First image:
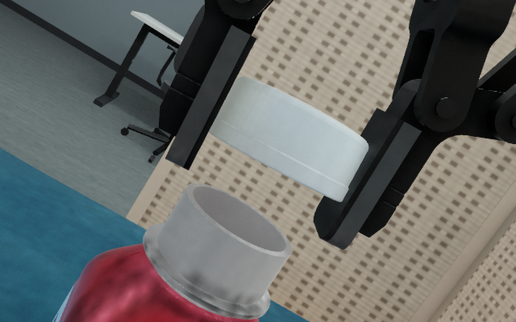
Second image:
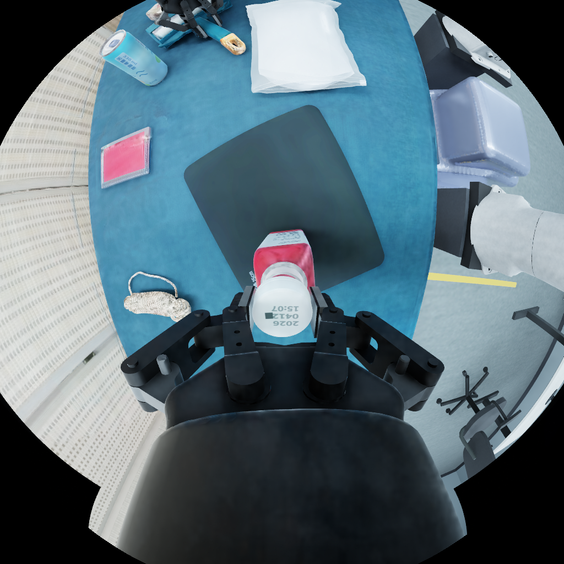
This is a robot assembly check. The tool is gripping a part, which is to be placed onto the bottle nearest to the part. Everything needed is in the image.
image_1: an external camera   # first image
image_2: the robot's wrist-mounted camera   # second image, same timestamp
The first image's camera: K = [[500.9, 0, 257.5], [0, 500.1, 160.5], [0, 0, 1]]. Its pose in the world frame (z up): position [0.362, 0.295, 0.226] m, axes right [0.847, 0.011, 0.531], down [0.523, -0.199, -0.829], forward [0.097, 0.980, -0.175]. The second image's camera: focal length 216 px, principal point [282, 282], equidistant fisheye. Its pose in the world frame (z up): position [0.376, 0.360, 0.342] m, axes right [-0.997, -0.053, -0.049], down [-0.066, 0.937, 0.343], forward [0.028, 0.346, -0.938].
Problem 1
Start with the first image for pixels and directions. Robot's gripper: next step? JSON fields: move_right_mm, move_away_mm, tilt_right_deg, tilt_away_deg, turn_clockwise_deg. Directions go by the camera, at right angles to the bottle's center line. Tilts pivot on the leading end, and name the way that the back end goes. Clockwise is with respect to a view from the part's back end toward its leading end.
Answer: {"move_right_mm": -0.1, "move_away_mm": 0.4, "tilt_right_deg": 5, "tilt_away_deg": -8, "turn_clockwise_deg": 0}
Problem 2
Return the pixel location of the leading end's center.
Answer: [274, 166]
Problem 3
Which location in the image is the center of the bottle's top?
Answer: [240, 217]
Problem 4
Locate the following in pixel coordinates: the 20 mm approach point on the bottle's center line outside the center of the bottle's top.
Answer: [279, 156]
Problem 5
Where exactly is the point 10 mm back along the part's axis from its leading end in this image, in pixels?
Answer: [291, 133]
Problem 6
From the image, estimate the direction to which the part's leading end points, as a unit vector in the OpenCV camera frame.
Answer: [-0.47, 0.88, 0.04]
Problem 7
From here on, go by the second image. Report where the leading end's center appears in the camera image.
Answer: [282, 301]
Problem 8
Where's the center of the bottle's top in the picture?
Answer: [283, 292]
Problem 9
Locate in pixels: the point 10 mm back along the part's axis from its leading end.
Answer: [282, 309]
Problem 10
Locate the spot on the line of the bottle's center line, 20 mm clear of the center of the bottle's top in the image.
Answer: [281, 303]
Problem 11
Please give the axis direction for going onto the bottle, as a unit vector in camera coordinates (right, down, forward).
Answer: [0.05, -0.34, 0.94]
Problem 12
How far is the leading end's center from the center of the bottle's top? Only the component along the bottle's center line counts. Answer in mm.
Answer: 17.0 mm
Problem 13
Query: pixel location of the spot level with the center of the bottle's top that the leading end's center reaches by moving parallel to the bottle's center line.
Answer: [283, 292]
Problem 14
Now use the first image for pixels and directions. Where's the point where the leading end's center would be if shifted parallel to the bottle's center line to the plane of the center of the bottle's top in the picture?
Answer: [240, 217]
